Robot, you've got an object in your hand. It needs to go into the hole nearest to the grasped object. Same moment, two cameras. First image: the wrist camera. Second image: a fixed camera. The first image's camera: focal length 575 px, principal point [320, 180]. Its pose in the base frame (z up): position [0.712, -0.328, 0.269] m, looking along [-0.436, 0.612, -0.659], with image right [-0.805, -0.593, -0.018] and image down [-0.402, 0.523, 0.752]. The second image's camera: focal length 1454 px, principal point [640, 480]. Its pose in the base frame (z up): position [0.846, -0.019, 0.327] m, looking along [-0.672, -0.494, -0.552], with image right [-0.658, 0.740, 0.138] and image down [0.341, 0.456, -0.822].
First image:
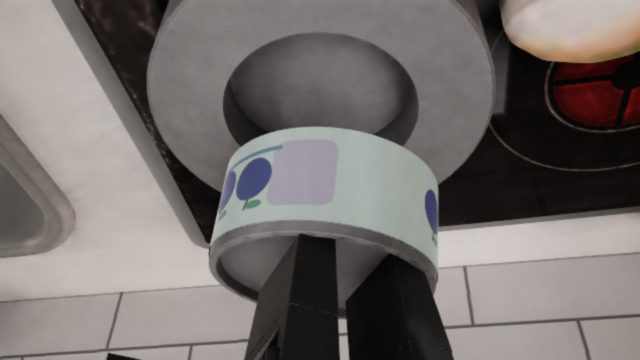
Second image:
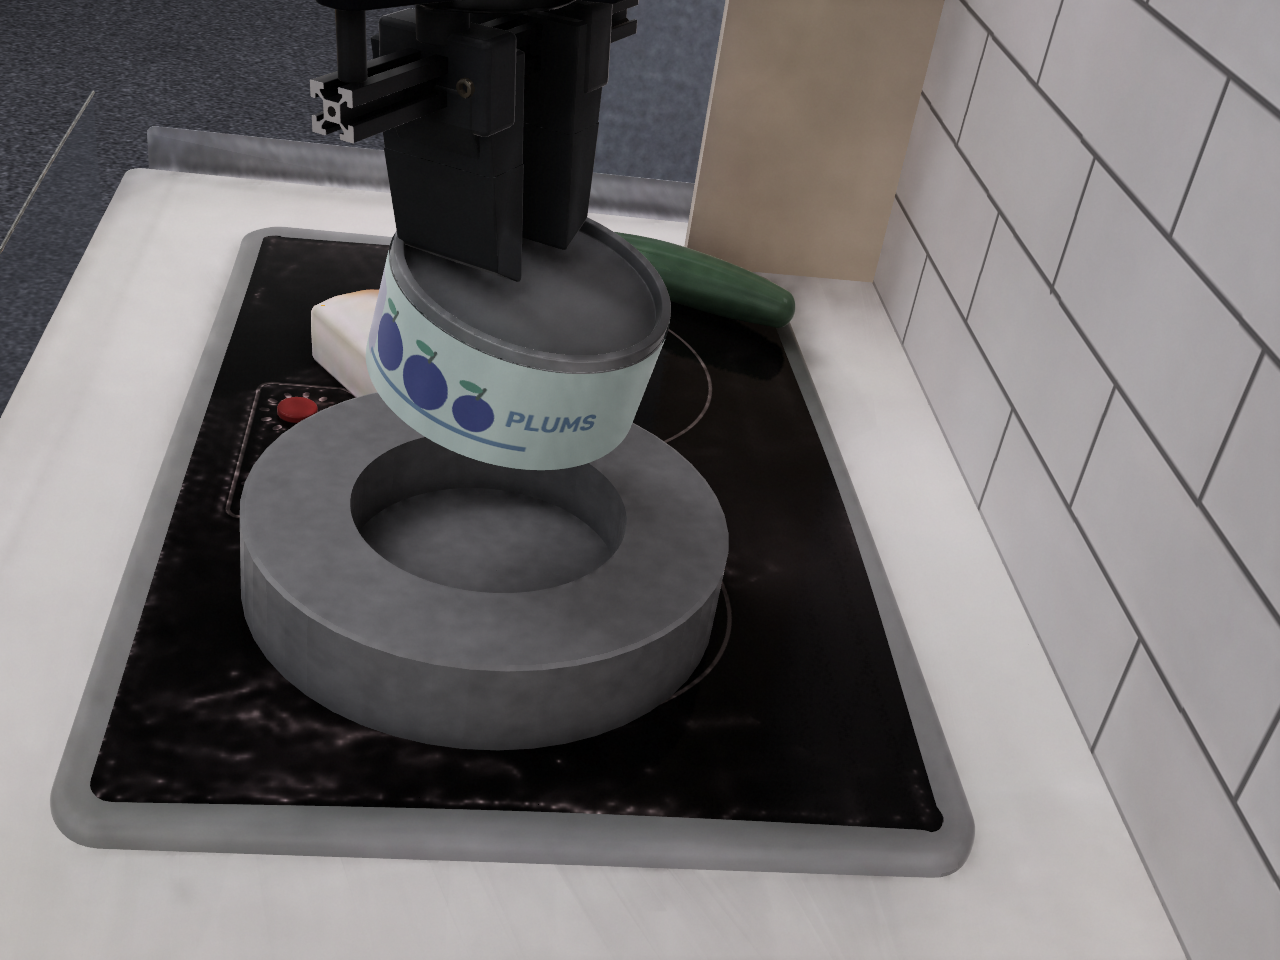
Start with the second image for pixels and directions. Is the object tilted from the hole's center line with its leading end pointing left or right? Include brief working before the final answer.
Leading end at [502, 376]
30 mm back along its center line: [535, 271]
If it were straight, that would be at [514, 260]
The difference has a component of 22.1 px right
At about 4.55 px/mm, that's 22.1 / 4.55 = 4.9 mm
Its tail end leans asin(4.9 / 30) = 9° that way, so its leading end points left
Final answer: left
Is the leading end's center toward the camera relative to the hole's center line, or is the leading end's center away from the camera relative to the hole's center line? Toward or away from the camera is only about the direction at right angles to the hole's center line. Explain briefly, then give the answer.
The second image: leading end at [502, 376], hole at [490, 506]
The first image: leading end at [331, 189], hole at [320, 115]
Let g be the gap along the axis, d the offset away from the second image's camera, and s the offset to the right in the second image
s ≈ -0.1 mm
In the second image it looks 30.2 mm out along the axis: 0.82 g + 0.58 d = 30.2
In the first image it looks 3.9 mm across the axis (right is positive): 0.99 d + 0.14 s = 3.9
Solving: g = 34.0 mm, d = 4.0 mm
Final answer: away
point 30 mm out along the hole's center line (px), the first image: [318, 180]
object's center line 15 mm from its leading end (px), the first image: [326, 234]
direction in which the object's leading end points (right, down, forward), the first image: [0.11, -0.85, 0.51]
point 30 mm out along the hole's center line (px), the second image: [500, 401]
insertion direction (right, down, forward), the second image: [-0.14, 0.82, 0.55]
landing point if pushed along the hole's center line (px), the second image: [490, 497]
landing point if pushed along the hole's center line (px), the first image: [331, 113]
